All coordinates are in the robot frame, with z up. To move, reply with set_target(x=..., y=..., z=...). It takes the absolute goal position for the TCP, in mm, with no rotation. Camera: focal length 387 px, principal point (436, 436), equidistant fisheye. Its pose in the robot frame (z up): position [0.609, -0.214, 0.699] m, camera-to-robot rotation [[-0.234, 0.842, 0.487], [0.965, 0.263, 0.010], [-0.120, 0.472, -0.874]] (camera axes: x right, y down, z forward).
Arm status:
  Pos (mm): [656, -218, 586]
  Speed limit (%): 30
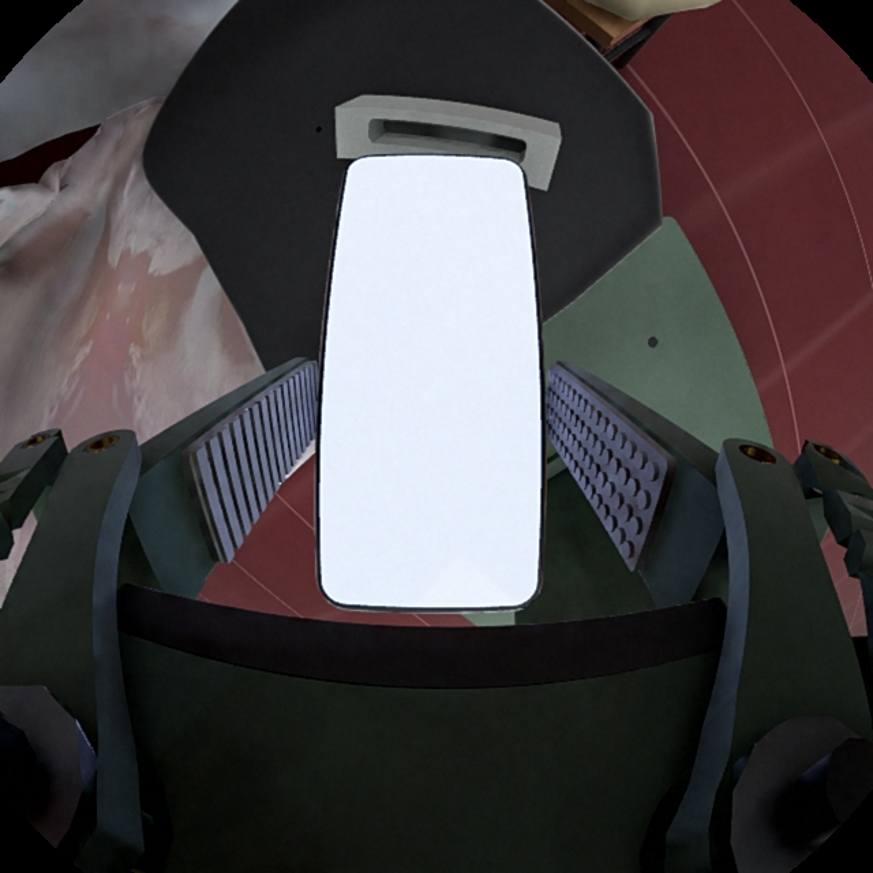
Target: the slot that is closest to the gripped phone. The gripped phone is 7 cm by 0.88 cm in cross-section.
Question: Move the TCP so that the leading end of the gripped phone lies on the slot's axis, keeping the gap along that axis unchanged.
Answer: set_target(x=656, y=-221, z=586)

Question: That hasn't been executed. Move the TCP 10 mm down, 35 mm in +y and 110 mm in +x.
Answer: set_target(x=766, y=-183, z=576)
